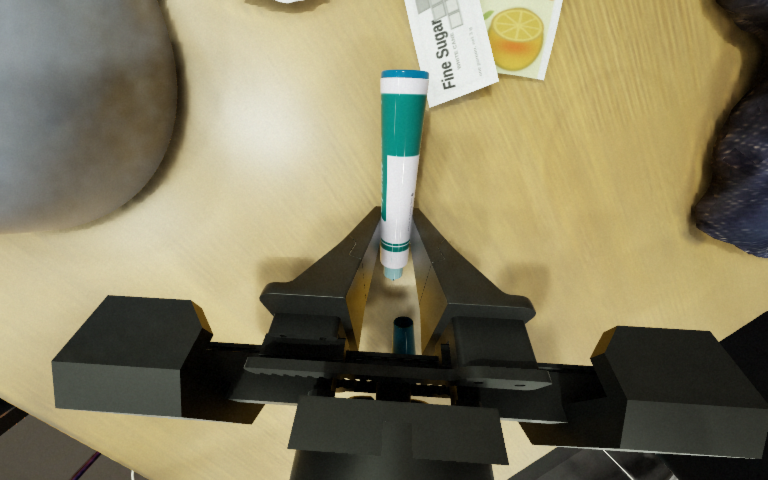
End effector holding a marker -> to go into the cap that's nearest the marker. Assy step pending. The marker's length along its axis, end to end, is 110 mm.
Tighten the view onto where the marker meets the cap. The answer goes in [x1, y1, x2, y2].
[350, 200, 490, 340]
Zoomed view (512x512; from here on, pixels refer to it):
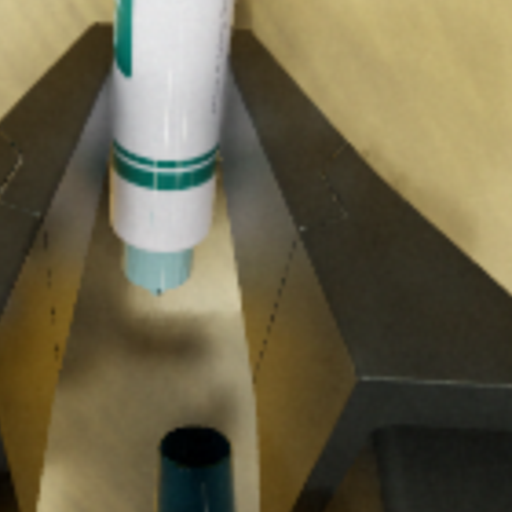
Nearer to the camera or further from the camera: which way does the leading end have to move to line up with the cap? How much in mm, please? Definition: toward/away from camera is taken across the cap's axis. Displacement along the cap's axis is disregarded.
1.7 mm nearer
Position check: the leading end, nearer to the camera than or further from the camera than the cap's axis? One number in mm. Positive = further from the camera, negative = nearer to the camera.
1.7
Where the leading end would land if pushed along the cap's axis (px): [161, 441]
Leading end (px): [156, 293]
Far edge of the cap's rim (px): [193, 426]
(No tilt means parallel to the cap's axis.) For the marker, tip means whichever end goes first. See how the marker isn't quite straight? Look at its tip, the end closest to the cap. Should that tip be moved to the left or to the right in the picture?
Right
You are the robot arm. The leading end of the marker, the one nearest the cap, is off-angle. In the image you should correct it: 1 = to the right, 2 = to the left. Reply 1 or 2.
1
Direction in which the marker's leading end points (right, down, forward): [-0.03, 0.86, 0.52]
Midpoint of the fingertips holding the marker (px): [176, 41]
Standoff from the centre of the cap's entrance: 30.0 mm
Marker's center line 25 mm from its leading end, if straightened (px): [151, 157]
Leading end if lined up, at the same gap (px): [192, 297]
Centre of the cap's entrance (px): [195, 446]
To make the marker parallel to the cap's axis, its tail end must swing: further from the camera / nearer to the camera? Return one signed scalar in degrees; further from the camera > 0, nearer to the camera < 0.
15
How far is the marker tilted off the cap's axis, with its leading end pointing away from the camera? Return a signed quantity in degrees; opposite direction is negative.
15
